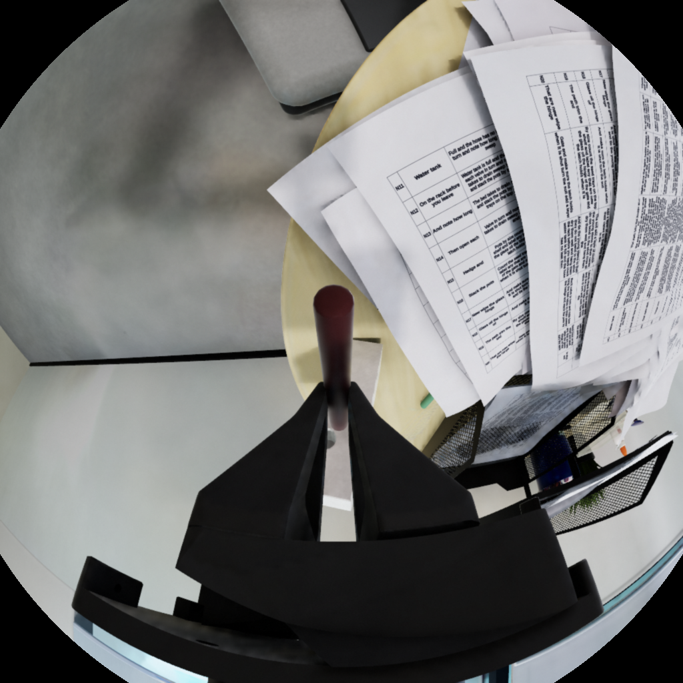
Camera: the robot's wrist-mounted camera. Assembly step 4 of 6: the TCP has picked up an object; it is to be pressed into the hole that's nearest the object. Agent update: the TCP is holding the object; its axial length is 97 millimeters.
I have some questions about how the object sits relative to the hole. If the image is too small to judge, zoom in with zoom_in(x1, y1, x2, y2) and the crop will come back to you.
zoom_in(300, 360, 420, 480)
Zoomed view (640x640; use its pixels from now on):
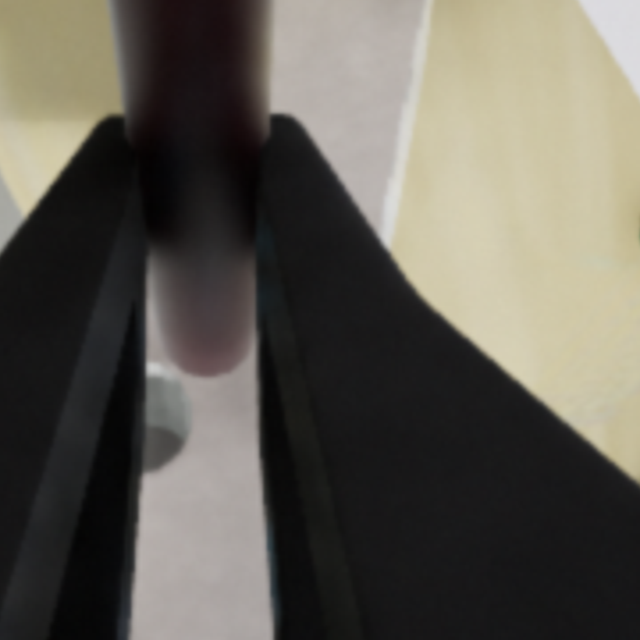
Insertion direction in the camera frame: [0.03, 0.69, 0.72]
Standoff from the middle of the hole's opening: 16 mm
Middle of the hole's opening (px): (133, 416)
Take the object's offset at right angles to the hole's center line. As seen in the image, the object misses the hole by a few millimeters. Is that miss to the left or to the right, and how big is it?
To the right, 9 mm
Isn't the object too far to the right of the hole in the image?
Yes
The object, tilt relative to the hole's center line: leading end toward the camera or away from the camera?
Away
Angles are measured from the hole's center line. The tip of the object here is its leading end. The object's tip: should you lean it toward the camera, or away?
toward
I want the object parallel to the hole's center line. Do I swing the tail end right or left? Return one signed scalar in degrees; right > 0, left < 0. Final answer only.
0
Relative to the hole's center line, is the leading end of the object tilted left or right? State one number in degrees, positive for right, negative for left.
0
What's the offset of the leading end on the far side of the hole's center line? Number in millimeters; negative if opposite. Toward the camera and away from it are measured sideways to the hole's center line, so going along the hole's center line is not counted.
2
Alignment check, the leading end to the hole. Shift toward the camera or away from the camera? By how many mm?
Toward, 2 mm
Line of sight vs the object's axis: 18 deg
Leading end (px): (207, 327)
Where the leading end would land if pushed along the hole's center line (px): (213, 393)
